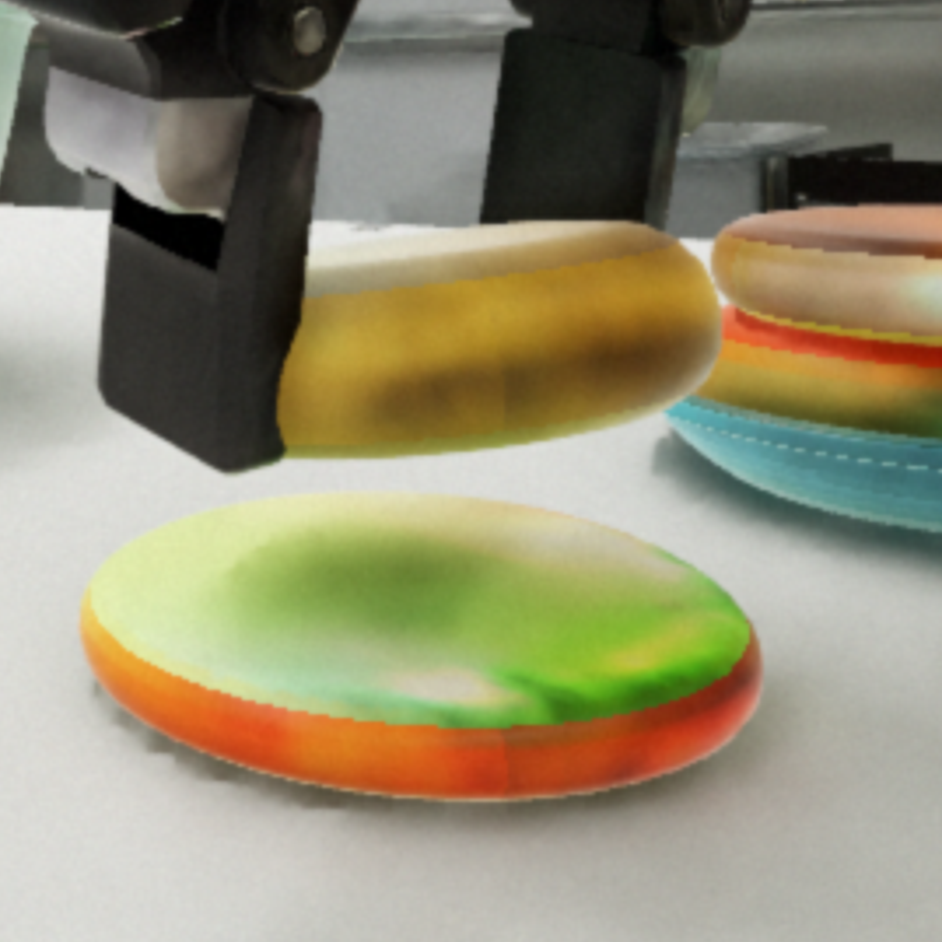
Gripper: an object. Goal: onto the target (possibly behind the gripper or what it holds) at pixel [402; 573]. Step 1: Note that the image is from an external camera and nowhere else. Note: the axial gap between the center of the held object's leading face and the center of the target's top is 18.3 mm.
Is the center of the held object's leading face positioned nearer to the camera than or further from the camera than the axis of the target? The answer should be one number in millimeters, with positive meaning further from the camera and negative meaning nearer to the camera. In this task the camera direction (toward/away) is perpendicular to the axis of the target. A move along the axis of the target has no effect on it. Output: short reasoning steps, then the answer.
Bottom at (425, 420), target at (402, 573)
Gap along the axis ≈ 18.3 mm
Pushed straight on, it lands at (431, 587)
Its miss has a component of 12.5 px nearer to the camera
Scale that way ≈ 3.05 px/mm
Offset = 12.5 / 3.05 = 4.1 mm
Answer: -4.1
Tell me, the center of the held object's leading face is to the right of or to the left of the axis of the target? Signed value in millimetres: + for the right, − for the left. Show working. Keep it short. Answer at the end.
Bottom at (425, 420), target at (402, 573)
Gap along the axis ≈ 18.3 mm
Pushed straight on, it lands at (431, 587)
Its miss has a component of 28.4 px to the right
Scale that way ≈ 9.41 px/mm
Offset = 28.4 / 9.41 = 3.0 mm
Answer: 3.0
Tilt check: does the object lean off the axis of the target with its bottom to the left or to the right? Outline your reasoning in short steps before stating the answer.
Bottom at (425, 420)
10 mm back along its center line: (409, 329)
If it were straight, that would be at (421, 329)
The difference has a component of 12.0 px to the left
At about 9.42 px/mm, that's 12.0 / 9.42 = 1.3 mm
Its rear end leans asin(1.3 / 10) = 7° that way, so its bottom points to the right
Answer: right
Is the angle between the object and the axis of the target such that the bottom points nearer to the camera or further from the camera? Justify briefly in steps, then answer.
If it were straight, the object would be seen about 77° from end-on
It's seen about 81° from end-on
Its rear end leans 81 - 77 = 4° further from the camera, so its bottom points nearer to the camera
Answer: nearer
